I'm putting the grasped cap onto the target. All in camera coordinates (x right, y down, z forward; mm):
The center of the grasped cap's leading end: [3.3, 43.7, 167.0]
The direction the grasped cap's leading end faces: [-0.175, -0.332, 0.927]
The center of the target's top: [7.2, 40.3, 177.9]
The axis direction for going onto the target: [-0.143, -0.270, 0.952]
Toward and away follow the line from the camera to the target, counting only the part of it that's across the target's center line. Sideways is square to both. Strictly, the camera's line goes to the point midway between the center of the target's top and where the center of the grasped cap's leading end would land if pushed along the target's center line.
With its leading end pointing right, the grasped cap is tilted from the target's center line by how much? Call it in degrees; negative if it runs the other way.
-0.6
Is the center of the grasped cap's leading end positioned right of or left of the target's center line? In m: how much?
0.0053 m left
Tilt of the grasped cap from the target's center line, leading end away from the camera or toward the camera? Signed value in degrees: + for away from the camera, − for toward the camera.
-4.2
